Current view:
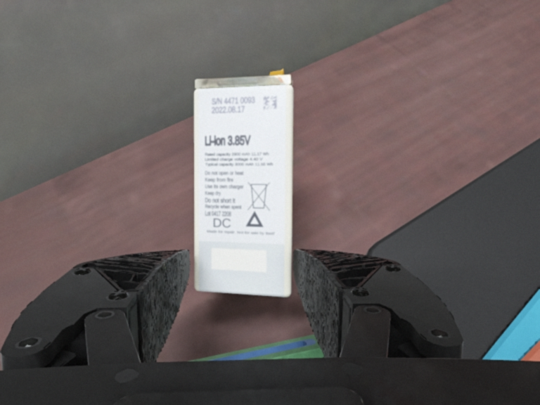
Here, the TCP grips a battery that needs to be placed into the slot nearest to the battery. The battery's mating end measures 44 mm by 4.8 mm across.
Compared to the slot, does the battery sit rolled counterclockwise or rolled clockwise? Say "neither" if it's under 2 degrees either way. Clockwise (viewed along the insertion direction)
Clockwise
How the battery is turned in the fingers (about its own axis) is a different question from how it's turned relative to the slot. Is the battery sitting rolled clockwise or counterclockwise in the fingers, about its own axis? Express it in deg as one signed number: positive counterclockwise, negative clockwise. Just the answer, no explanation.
-16
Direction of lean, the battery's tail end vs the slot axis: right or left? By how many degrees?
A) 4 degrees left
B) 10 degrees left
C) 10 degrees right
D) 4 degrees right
C
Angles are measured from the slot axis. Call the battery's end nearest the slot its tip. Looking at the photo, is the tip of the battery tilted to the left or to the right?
To the left.
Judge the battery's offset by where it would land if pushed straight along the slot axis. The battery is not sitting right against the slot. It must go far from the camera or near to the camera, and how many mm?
Far from the camera, by 5.2 mm.
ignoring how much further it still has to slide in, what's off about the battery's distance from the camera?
it's too close
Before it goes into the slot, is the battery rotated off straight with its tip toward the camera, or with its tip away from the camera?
It's rotated with its tip away from the camera.
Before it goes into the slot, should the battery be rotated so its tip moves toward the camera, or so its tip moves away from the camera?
It should be rotated so its tip moves toward the camera.
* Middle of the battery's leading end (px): (241, 293)
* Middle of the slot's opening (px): (251, 354)
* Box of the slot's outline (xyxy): [194, 340, 308, 369]
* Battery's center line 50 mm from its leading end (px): (242, 180)
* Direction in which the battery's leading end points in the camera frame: [-0.01, 1.00, 0.05]
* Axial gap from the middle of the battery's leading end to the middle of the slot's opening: 27.1 mm
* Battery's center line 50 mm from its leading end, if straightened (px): (222, 184)
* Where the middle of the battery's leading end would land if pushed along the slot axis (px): (253, 357)
